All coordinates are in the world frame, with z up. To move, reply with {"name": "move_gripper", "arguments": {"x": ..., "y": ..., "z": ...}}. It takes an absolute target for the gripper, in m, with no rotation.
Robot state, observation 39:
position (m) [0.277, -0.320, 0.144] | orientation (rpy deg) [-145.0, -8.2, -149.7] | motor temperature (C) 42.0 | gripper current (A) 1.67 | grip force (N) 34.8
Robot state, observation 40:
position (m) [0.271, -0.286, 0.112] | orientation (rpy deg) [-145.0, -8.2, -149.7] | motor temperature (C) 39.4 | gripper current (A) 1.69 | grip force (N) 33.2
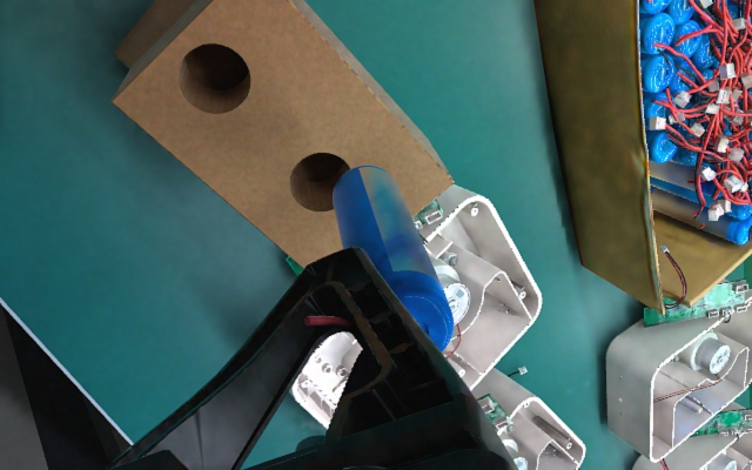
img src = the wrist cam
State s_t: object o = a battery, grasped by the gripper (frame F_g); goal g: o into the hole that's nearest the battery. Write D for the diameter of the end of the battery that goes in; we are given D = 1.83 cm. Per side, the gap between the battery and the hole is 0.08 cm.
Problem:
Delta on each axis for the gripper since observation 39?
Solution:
[-0.006, 0.034, -0.032]
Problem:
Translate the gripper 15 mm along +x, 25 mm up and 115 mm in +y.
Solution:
{"name": "move_gripper", "arguments": {"x": 0.286, "y": -0.171, "z": 0.137}}
